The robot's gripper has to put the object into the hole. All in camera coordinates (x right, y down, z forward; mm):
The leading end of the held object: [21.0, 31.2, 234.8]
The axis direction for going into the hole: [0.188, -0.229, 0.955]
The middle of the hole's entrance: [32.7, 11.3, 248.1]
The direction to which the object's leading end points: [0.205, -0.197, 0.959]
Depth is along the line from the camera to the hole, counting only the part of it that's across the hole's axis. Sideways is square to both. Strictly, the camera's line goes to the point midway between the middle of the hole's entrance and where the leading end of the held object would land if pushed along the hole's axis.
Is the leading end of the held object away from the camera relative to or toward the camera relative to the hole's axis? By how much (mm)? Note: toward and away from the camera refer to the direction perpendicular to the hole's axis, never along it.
away, 17.6 mm
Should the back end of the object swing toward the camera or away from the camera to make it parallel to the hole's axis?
away
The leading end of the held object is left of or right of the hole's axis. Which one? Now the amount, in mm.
left, 4.6 mm
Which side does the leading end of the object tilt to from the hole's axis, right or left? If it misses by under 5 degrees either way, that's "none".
none
